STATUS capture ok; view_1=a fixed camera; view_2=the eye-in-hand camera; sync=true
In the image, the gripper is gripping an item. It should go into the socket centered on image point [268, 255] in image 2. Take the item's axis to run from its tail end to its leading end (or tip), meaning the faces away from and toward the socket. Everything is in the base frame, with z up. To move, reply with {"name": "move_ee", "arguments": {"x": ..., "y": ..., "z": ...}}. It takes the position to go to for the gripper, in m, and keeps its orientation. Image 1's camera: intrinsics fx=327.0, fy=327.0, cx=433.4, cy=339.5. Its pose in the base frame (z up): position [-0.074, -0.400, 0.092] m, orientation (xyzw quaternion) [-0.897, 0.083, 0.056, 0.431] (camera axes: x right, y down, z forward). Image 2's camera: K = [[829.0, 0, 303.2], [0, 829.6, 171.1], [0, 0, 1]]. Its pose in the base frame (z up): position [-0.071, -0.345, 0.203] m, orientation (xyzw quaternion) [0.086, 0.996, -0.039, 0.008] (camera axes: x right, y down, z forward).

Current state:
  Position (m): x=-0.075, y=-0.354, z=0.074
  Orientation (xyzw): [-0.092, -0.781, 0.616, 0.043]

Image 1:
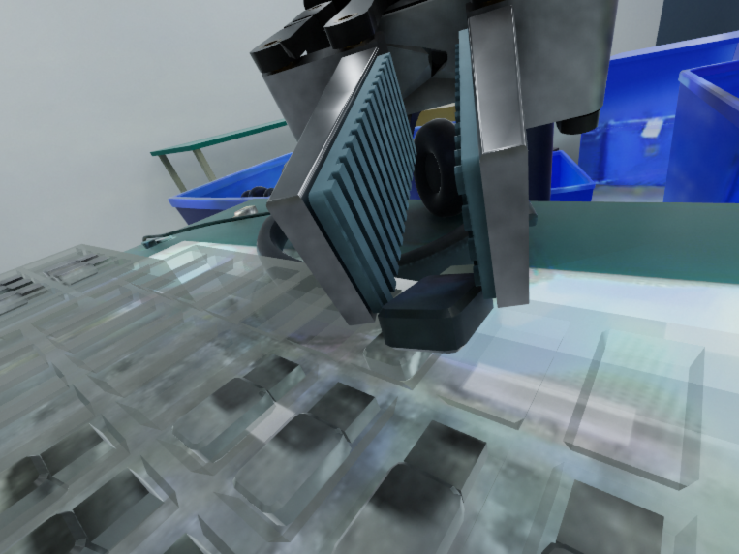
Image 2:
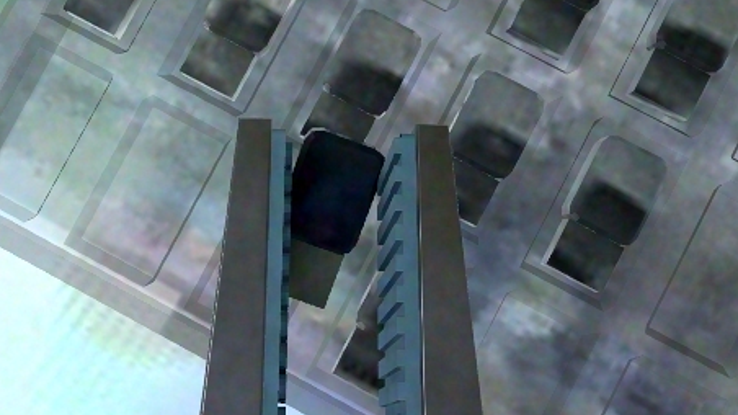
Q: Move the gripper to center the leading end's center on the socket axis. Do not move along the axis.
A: {"name": "move_ee", "arguments": {"x": -0.064, "y": -0.348, "z": 0.074}}
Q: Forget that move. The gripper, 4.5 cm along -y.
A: {"name": "move_ee", "arguments": {"x": -0.075, "y": -0.399, "z": 0.074}}
